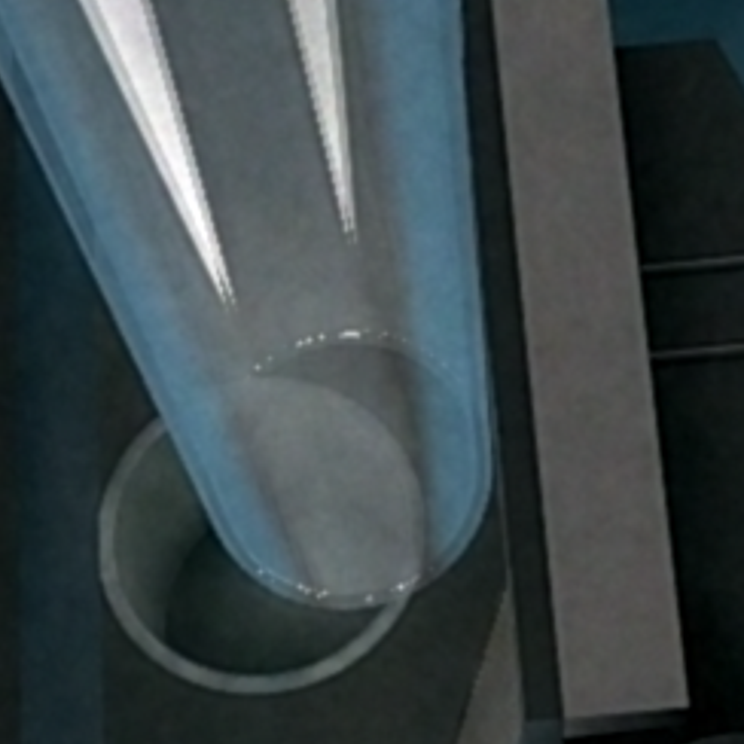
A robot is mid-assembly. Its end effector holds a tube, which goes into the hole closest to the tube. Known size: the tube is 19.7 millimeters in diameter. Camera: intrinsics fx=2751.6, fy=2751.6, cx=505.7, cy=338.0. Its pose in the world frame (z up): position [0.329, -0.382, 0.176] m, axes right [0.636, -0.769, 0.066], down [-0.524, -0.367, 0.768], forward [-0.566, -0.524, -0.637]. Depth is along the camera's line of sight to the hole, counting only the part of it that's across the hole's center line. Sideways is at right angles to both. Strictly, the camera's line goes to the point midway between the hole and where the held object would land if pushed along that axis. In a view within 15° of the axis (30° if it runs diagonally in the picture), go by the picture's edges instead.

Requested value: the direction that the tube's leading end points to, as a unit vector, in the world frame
[-0.69, -0.62, -0.37]
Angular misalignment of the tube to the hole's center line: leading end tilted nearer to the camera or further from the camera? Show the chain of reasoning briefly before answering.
If it were straight, the tube would be seen about 19° from end-on
It's seen about 15° from end-on
Its back end leans 19 - 15 = 4° nearer to the camera, so its leading end points further from the camera
Answer: further
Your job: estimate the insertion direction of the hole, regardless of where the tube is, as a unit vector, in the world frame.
[-0.69, -0.65, -0.32]
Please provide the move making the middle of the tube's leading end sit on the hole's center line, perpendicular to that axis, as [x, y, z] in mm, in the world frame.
[-5.1, 4.9, 1.1]
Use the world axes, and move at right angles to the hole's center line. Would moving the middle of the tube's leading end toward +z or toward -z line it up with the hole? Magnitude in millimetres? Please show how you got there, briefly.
Move to the right ≈ -7.2 mm, along [0.72, -0.65, -0.25]
Move further from the camera ≈ 0.8 mm, along [0.04, 0.40, -0.92]
z: -7.2 × -0.25 + 0.8 × -0.92 = 1.1 mm
Answer: +z, 1.1 mm
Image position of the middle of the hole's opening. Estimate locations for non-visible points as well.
(260, 531)
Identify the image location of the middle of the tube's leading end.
(347, 468)
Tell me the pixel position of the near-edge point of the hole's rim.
(308, 667)
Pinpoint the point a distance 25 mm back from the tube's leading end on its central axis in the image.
(319, 360)
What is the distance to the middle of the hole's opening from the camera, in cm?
19.7 cm
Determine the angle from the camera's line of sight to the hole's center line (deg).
19°
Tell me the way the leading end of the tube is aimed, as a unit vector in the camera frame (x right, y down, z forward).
[0.01, 0.30, 0.95]
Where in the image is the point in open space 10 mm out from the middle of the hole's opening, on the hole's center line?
(242, 488)
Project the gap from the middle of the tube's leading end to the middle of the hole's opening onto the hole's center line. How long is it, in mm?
8.8 mm
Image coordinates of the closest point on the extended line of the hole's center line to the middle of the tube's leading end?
(245, 494)
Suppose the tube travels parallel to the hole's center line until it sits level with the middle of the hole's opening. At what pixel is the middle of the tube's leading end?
(359, 507)
